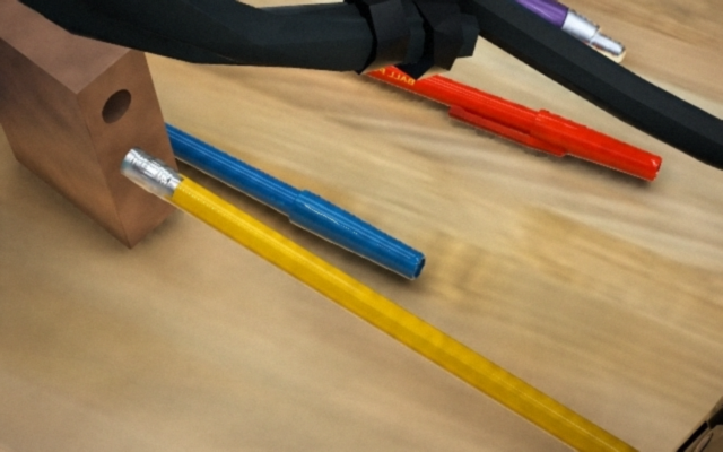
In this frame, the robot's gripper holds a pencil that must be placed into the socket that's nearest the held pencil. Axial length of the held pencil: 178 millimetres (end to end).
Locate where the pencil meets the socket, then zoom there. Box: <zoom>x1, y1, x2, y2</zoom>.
<zoom>30, 60, 230, 260</zoom>
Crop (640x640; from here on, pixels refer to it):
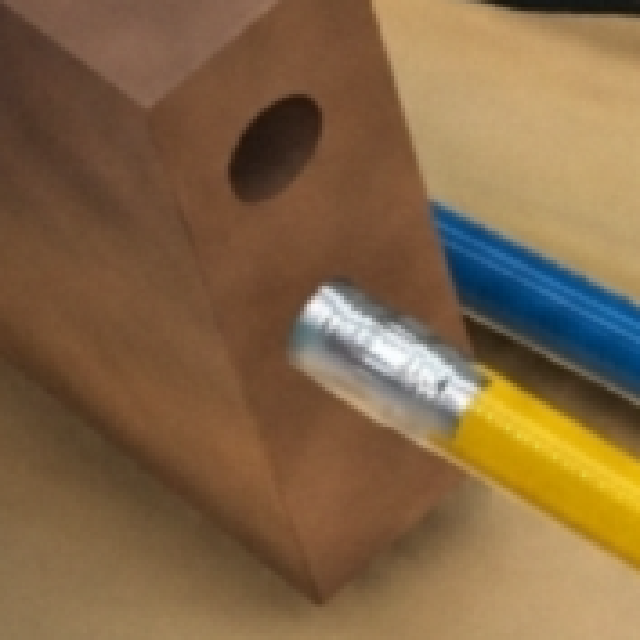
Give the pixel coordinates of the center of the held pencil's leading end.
(319, 322)
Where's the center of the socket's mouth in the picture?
(274, 149)
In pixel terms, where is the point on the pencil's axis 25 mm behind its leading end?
(588, 486)
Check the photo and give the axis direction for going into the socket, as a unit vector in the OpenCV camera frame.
[-0.73, -0.53, 0.43]
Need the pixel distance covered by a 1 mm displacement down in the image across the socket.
13.1
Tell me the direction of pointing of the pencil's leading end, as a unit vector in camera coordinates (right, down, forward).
[-0.83, -0.50, 0.25]
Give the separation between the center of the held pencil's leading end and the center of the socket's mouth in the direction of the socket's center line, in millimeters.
11.8 mm
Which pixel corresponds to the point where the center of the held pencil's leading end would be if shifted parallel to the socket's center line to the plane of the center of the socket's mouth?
(214, 243)
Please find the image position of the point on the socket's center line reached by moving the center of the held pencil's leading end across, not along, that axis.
(380, 227)
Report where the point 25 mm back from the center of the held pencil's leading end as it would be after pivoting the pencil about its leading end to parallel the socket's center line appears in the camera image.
(549, 496)
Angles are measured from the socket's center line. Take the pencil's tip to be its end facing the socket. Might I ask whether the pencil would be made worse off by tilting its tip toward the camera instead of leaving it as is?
Yes
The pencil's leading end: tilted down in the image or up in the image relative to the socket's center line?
down
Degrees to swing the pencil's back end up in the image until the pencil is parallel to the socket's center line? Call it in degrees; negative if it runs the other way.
-5
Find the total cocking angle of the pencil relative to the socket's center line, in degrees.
12 degrees
